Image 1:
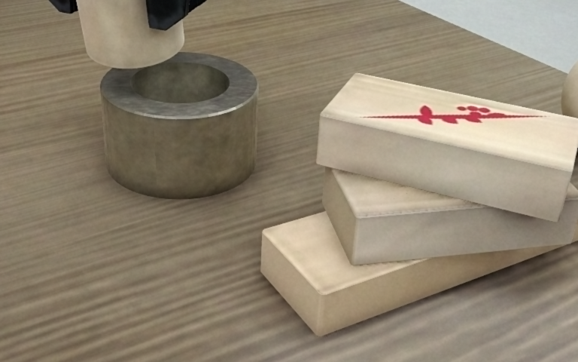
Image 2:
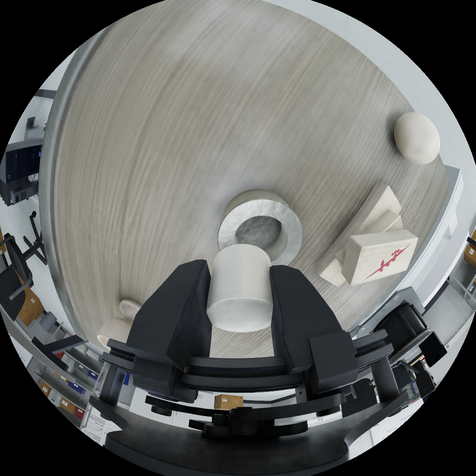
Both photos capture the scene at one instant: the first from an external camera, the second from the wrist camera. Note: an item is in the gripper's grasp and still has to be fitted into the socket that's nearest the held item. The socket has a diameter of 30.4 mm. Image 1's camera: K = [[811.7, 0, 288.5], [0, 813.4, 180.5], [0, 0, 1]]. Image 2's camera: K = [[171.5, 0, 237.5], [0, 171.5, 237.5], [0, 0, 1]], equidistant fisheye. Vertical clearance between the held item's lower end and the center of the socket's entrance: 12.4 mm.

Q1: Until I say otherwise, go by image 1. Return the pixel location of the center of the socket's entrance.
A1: [180, 81]
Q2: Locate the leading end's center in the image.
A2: [135, 43]
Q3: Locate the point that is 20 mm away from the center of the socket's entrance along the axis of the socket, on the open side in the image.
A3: [179, 19]
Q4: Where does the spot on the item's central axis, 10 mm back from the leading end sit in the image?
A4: [130, 13]
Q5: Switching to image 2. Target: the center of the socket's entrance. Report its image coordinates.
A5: [261, 241]
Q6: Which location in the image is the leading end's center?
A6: [242, 266]
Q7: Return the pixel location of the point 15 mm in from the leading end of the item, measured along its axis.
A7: [242, 289]
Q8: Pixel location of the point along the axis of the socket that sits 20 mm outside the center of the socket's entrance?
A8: [265, 262]
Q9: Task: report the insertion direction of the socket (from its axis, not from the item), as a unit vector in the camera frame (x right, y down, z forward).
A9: [0.02, -0.45, 0.89]
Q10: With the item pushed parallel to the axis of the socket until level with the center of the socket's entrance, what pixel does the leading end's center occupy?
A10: [242, 253]
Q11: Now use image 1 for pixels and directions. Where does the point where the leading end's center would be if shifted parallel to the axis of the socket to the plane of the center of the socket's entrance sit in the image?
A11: [137, 82]
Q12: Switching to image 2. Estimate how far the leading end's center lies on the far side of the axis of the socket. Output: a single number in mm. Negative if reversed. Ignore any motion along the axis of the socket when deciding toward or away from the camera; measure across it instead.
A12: 6.2
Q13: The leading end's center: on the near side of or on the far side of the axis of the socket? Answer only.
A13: far side
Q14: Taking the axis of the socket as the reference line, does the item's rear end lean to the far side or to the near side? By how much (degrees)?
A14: 8.9° to the far side
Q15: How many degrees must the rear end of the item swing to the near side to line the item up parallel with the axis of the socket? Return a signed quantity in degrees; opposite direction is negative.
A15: 8.9
